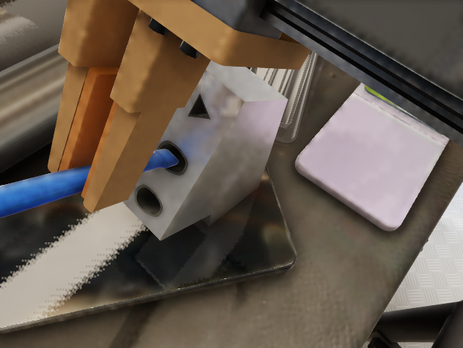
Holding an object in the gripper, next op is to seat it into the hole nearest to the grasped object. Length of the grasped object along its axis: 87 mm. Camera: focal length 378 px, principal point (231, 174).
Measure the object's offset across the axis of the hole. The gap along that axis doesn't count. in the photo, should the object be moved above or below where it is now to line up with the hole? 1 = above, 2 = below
2
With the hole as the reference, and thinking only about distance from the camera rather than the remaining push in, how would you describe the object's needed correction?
Further from the camera
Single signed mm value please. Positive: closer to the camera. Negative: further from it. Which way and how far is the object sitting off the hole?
1
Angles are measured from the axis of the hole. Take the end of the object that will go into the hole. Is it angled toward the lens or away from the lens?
Toward the lens
